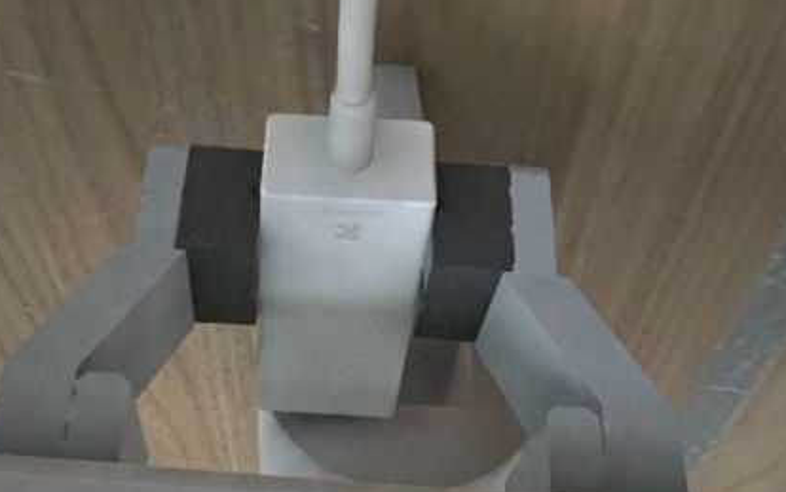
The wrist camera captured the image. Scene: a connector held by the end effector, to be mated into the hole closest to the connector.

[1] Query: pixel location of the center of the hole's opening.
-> [402, 357]

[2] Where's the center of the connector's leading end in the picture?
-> [327, 372]

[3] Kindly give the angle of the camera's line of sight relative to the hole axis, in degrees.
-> 32

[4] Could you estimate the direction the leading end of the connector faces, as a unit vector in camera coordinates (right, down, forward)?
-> [-0.01, 0.58, 0.81]

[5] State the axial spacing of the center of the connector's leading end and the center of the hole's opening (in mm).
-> 2.8

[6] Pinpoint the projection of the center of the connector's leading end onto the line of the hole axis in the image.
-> [404, 348]

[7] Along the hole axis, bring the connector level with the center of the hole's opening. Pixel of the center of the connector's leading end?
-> [326, 381]

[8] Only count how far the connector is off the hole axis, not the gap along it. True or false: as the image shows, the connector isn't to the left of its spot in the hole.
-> False

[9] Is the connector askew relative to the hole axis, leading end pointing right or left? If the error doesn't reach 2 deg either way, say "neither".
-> neither

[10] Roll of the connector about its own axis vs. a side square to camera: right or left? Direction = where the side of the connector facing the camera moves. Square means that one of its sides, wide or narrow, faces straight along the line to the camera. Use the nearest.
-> right

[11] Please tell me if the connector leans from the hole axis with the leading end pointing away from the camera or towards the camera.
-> towards

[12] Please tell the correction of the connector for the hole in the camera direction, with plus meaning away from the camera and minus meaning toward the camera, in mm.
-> +6.4 mm

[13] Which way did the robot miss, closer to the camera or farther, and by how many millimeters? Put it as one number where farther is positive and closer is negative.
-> -6.4 mm
